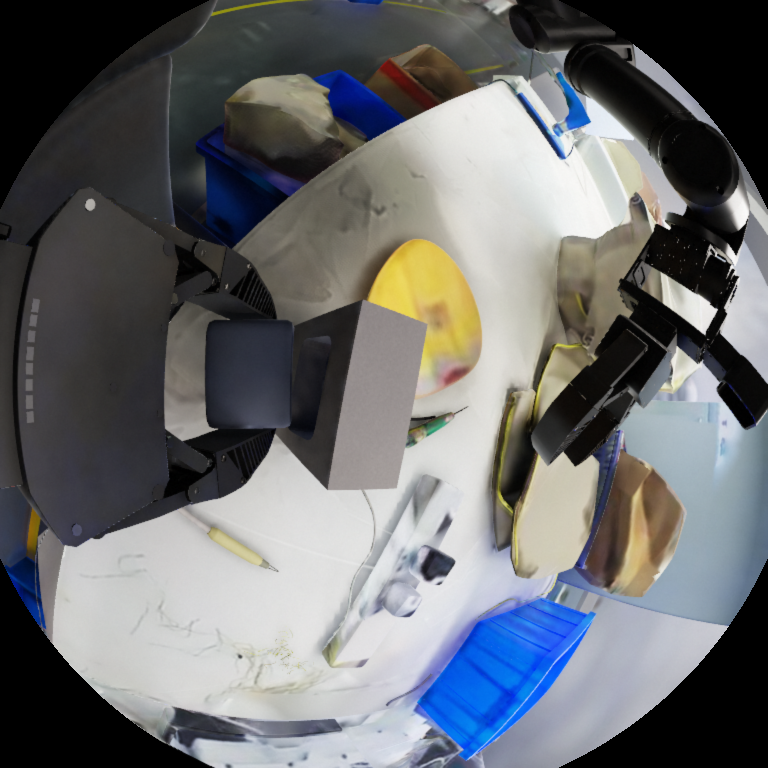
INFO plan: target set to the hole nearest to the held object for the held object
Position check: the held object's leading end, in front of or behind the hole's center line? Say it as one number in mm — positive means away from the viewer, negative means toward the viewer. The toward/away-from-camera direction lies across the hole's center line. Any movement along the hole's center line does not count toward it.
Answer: -0.2

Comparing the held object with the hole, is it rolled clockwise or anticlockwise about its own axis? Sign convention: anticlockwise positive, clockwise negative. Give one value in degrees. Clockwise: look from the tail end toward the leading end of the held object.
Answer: -2

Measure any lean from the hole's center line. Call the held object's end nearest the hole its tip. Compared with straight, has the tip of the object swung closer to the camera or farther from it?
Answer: closer

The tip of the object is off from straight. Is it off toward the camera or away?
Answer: toward
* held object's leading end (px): [290, 374]
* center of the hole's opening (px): [306, 386]
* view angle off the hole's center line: 72 degrees
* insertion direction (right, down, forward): [0.82, 0.17, 0.55]
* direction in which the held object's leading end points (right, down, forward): [0.93, 0.01, 0.36]
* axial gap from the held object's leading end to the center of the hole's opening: 11.8 mm
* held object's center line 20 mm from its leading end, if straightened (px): [259, 368]
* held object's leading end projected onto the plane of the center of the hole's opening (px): [307, 377]
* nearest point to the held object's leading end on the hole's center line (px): [288, 383]
